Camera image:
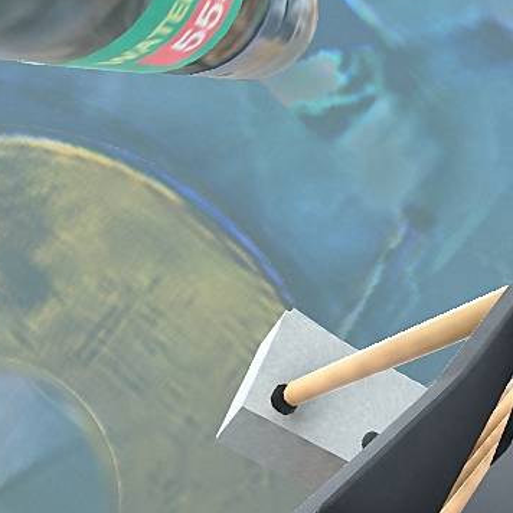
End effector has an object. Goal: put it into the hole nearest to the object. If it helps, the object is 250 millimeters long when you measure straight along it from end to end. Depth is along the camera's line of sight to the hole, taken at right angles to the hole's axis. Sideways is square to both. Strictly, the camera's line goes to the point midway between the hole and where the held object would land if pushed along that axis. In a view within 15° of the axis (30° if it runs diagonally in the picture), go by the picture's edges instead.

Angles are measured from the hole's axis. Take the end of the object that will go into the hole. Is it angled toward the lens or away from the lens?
Away from the lens

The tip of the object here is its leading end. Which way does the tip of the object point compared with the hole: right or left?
Left

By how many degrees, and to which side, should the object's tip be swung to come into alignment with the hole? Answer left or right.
12 degrees, right

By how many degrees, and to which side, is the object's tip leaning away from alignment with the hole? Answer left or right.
12 degrees, left

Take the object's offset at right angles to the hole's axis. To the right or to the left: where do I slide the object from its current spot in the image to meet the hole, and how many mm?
To the left, 0.9 mm

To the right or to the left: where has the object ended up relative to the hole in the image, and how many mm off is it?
To the right, 0.9 mm

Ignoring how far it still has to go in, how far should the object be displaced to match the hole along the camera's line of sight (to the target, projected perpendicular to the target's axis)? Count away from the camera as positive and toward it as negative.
-1.7 mm
